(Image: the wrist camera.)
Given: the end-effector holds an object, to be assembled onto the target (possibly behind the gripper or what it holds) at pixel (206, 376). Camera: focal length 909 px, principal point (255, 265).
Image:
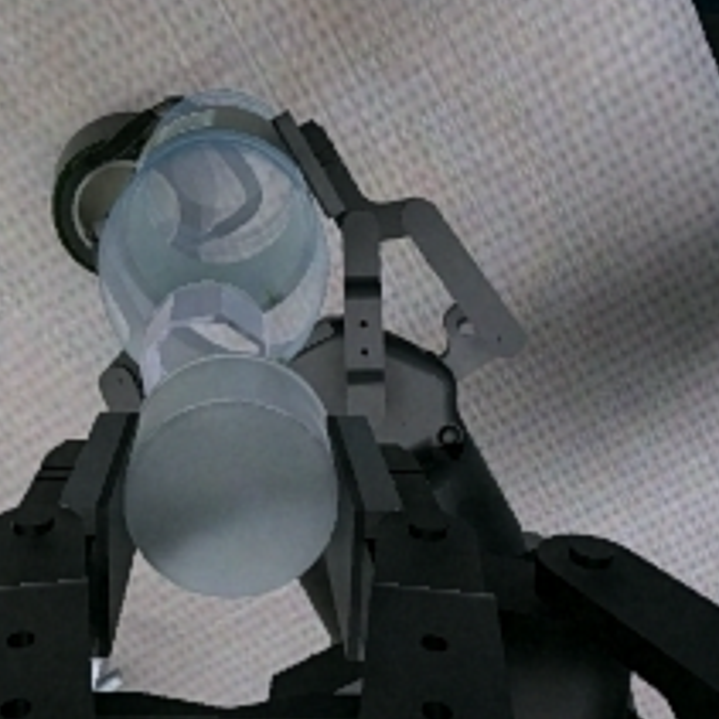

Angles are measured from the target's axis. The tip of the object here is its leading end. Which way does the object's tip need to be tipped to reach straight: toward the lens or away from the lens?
Toward the lens, by 7°.
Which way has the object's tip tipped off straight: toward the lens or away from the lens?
Away from the lens, by 7°.
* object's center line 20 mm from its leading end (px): (231, 498)
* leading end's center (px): (232, 447)
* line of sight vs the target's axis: 25 degrees
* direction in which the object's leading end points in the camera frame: [-0.02, -0.19, 0.98]
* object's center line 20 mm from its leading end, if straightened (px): (231, 514)
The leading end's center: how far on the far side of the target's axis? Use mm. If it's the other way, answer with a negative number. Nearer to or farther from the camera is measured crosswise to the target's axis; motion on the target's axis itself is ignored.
-0.3
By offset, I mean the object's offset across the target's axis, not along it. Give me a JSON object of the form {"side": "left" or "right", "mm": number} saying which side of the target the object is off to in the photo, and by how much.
{"side": "right", "mm": 5.4}
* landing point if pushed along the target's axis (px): (233, 376)
